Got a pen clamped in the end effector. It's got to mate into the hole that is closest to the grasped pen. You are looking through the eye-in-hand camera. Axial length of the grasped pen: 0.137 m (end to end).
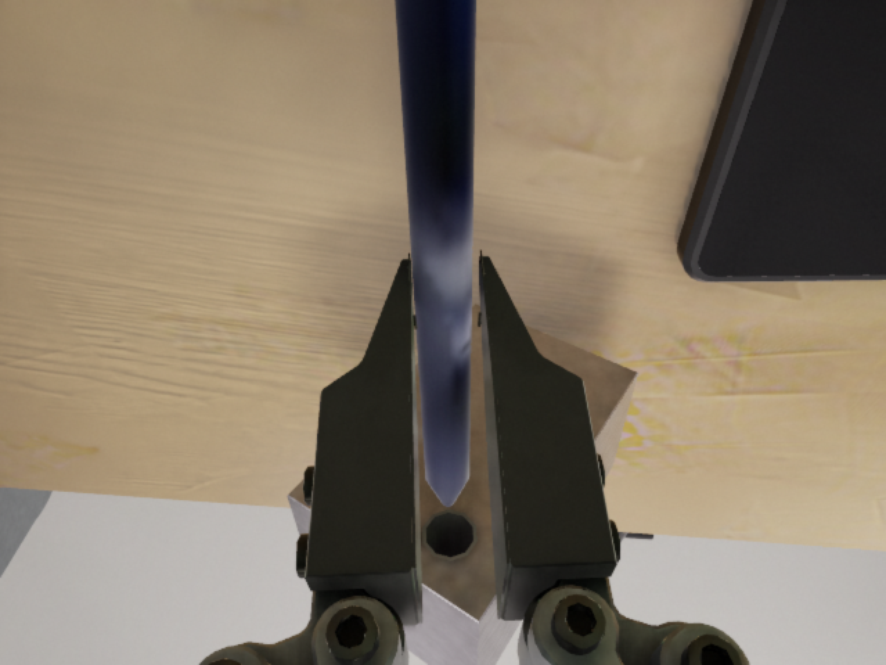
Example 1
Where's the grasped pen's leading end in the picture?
[447, 501]
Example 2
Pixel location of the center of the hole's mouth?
[449, 534]
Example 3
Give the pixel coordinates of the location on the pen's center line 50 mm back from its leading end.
[444, 365]
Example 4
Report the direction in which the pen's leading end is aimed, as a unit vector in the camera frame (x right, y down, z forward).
[0.02, 0.73, 0.68]
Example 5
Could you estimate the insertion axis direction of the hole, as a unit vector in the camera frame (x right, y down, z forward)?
[0.02, 0.73, 0.68]
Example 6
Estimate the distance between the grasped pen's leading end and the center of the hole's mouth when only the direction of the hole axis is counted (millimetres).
6.7 mm
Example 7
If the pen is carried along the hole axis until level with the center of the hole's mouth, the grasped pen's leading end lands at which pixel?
[448, 515]
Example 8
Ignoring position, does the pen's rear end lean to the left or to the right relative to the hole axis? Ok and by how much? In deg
0 deg
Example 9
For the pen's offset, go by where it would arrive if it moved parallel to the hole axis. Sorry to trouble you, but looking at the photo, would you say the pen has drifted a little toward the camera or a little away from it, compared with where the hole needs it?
away
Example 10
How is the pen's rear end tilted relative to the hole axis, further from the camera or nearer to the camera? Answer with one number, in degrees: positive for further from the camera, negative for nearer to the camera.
0
